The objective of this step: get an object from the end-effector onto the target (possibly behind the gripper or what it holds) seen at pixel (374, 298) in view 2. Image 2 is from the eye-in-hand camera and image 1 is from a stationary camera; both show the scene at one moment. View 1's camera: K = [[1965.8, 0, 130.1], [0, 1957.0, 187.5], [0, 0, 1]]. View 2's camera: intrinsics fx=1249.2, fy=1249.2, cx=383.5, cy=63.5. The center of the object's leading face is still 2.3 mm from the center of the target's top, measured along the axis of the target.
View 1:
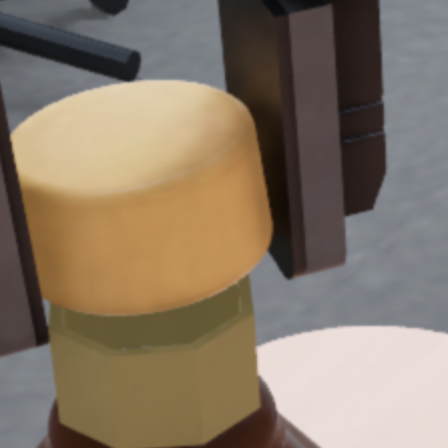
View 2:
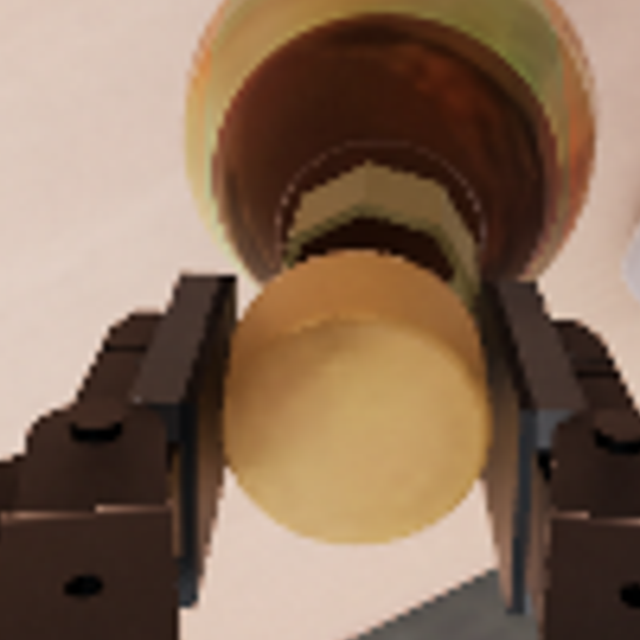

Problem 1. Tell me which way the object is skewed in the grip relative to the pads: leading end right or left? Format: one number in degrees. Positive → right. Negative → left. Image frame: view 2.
0

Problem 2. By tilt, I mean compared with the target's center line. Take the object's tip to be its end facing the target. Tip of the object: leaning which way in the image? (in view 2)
Left

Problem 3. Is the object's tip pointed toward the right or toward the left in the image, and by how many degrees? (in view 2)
Toward the left, 4°

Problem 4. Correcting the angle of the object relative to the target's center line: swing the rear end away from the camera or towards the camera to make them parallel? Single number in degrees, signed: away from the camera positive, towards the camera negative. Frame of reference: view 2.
0

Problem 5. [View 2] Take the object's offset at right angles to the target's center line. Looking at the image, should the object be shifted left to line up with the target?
No

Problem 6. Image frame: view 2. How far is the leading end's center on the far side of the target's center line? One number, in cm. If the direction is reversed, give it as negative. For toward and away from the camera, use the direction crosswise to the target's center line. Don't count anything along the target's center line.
0.8
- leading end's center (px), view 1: x=146, y=251
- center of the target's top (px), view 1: x=149, y=299
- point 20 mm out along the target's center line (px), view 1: x=134, y=148
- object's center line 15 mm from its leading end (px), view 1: x=127, y=141
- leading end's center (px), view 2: x=355, y=361
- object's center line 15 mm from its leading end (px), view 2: x=356, y=432
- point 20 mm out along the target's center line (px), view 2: x=365, y=385
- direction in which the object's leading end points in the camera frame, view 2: [-0.02, -0.30, 0.95]
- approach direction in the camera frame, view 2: [0.04, -0.29, 0.96]
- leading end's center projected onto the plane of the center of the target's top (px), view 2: x=357, y=352
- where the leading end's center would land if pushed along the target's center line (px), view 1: x=148, y=267

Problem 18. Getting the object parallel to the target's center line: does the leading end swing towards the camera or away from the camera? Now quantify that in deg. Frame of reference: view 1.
towards, 1°
